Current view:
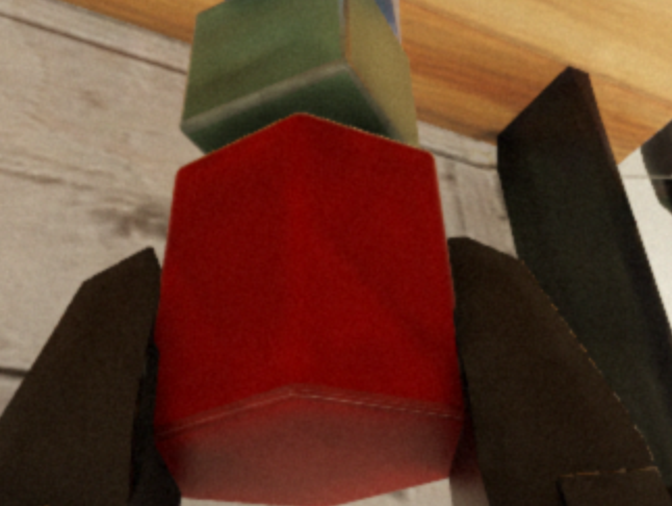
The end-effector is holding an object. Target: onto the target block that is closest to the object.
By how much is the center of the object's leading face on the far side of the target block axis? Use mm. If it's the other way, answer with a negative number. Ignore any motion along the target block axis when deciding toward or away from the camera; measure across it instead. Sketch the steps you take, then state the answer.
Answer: Leading end at [310, 201], target block at [306, 154]
Gap along the axis ≈ 7.5 mm
Pushed straight on, it lands at [309, 165]
Its miss has a component of 11.2 px farther from the camera
Scale that way ≈ 4.03 px/mm
Offset = 11.2 / 4.03 = 2.8 mm
So: 2.8

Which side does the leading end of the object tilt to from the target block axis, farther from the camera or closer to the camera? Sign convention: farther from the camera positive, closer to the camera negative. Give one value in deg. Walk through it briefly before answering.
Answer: Leading end at [310, 201]
30 mm back along its center line: [318, 387]
If it were straight, that would be at [316, 386]
The difference has a component of 1.8 px farther from the camera
At about 3.25 px/mm, that's 1.8 / 3.25 = 0.6 mm
Its back end leans asin(0.6 / 30) = 1° that way, so its leading end points closer to the camera
So: -1

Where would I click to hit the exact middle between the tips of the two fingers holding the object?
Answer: [307, 299]

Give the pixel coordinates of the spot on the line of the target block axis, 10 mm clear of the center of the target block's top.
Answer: [307, 204]

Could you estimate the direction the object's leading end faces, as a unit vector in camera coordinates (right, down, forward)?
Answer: [-0.07, -0.76, 0.65]

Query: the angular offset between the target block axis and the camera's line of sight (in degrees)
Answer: 49

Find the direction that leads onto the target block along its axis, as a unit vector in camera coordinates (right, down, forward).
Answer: [-0.06, -0.75, 0.66]

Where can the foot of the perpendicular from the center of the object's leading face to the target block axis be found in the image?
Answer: [307, 190]
